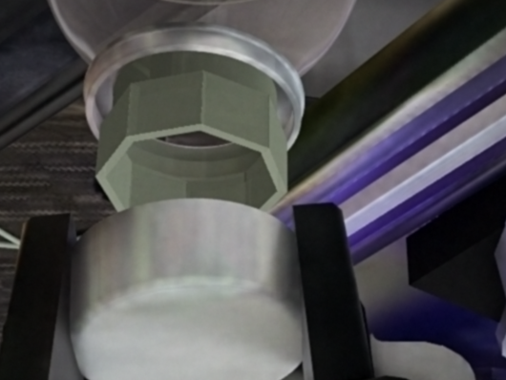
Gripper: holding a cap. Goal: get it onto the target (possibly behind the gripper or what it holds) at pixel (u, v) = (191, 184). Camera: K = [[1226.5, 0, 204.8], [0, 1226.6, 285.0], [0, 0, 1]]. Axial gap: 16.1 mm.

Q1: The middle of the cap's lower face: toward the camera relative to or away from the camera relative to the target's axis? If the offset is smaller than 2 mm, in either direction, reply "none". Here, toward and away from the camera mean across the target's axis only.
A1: none

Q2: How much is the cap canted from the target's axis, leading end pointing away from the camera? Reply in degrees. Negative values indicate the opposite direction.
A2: +1

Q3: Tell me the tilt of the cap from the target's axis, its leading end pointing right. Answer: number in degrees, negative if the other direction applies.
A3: -5

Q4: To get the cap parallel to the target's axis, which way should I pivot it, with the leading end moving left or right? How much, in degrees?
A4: 5 degrees right

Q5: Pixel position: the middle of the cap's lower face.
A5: (186,268)

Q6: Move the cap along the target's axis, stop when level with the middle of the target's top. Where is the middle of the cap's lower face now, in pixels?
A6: (191,178)

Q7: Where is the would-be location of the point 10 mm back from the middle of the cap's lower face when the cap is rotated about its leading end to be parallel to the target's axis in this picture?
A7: (183,328)
